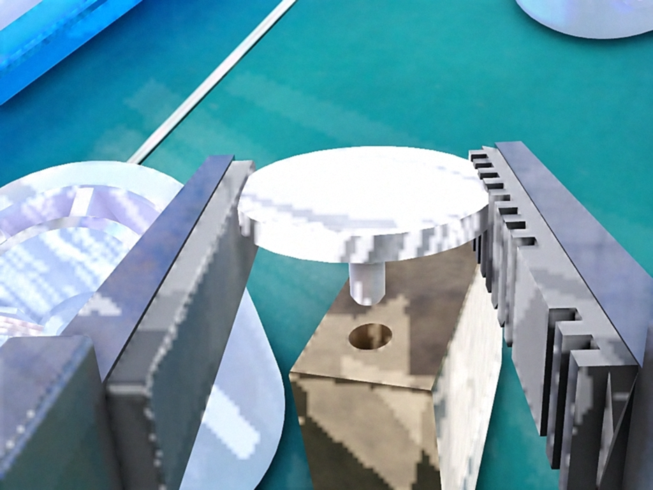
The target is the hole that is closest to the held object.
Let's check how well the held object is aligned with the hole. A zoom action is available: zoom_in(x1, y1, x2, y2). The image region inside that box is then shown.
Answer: zoom_in(260, 150, 520, 410)
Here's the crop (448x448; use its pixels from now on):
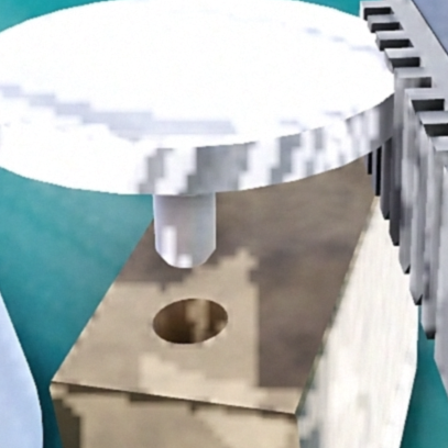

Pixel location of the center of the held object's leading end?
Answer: [186, 258]

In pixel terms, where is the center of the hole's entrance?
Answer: [190, 320]

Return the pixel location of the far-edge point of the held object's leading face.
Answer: [183, 244]

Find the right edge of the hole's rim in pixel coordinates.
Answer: [227, 315]

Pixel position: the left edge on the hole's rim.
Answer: [152, 325]

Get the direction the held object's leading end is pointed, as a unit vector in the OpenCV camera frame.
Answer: [0.06, 0.91, 0.40]

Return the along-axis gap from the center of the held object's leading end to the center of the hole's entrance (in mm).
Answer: 4.6 mm

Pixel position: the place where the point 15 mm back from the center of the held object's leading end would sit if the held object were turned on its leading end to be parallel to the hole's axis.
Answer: [161, 83]

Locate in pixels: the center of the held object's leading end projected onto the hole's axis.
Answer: [183, 271]

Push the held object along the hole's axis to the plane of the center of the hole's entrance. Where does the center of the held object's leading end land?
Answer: [193, 306]

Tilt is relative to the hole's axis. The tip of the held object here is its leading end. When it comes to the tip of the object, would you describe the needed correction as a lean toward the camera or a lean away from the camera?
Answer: Away

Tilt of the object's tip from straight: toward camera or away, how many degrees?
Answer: Toward, 5°

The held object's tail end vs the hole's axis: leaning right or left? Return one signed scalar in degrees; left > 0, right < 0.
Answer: -5

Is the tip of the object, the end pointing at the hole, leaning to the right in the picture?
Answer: No

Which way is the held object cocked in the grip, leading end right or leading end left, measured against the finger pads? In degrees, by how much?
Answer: 0 degrees

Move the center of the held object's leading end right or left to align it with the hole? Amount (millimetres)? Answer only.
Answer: left, 0.4 mm

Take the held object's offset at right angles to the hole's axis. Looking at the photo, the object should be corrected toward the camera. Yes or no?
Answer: Yes

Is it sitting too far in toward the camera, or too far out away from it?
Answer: Too far out away from it
